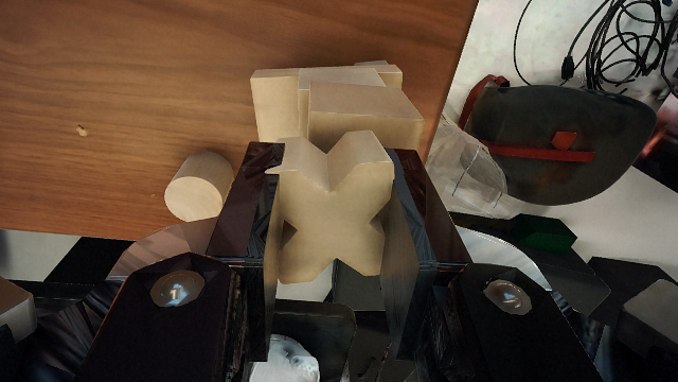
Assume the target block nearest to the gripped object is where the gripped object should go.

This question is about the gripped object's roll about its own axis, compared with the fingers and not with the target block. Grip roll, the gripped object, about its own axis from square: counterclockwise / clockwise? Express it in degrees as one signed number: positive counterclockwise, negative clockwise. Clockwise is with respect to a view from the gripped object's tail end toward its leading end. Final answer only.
8.7
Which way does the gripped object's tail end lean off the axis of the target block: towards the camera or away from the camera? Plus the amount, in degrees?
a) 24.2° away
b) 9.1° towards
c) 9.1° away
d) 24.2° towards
b
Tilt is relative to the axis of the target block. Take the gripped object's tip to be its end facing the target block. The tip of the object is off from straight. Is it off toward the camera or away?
away
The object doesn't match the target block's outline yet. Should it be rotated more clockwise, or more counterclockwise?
It should be rotated more clockwise.
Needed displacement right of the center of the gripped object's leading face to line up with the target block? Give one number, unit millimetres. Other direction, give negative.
8.9
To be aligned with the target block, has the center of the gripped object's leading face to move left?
no
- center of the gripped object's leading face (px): (328, 180)
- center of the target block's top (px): (361, 167)
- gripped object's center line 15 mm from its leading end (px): (331, 204)
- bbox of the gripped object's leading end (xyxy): [275, 129, 377, 226]
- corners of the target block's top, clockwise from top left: (309, 110), (426, 118), (405, 214), (303, 210)
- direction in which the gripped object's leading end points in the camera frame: [-0.06, -0.38, 0.92]
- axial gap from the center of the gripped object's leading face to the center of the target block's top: 5.4 mm
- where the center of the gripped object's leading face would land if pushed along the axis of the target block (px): (327, 170)
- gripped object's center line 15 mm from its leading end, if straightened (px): (331, 214)
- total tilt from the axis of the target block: 9.1°
